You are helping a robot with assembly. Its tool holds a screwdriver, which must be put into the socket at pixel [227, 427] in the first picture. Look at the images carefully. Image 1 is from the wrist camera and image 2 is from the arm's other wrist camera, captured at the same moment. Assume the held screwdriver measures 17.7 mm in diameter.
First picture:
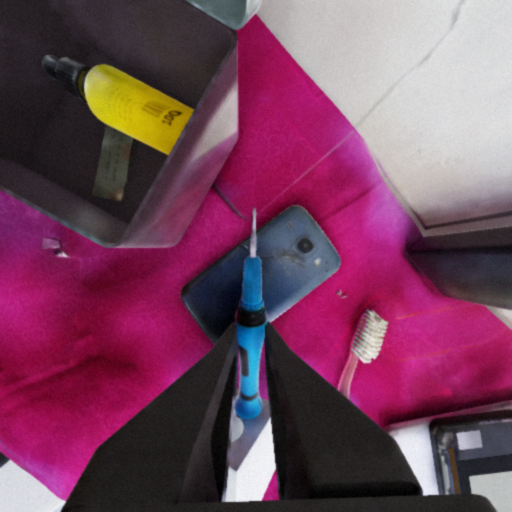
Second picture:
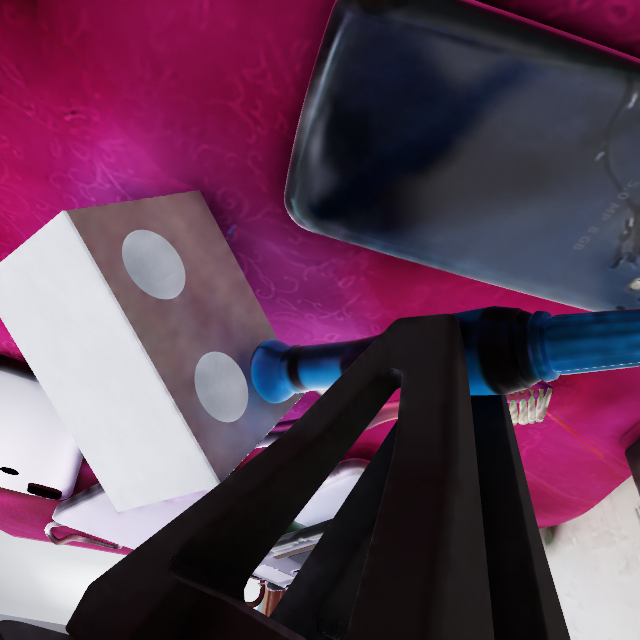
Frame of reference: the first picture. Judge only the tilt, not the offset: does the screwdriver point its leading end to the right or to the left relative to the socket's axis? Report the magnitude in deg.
0°
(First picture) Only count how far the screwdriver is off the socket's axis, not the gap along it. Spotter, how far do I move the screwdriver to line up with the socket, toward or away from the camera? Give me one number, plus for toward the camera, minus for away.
+10.3 mm
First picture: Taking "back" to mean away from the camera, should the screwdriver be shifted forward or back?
forward
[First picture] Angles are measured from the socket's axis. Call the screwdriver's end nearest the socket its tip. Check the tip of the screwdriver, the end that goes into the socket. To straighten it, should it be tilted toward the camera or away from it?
Toward the camera
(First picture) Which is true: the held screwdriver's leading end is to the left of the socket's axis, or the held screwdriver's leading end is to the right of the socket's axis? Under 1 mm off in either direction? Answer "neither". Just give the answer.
Right
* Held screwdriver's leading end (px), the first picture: (248, 405)
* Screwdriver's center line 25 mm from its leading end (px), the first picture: (249, 373)
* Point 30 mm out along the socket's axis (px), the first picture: (228, 375)
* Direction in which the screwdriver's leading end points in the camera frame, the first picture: [-0.03, 0.96, 0.28]
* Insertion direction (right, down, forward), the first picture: [-0.02, 1.00, 0.01]
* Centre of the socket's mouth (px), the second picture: (222, 386)
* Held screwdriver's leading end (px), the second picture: (272, 371)
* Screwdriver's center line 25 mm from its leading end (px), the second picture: (343, 364)
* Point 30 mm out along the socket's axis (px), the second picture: (317, 348)
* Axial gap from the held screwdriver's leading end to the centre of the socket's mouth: 4.4 mm
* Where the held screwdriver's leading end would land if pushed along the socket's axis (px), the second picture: (260, 375)
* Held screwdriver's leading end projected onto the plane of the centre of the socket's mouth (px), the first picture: (248, 412)
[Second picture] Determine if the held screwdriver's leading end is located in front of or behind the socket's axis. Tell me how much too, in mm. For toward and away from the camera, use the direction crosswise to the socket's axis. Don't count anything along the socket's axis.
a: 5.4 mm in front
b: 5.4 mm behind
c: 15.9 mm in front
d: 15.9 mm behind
d
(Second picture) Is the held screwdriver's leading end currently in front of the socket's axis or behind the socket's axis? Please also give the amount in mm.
15.9 mm behind
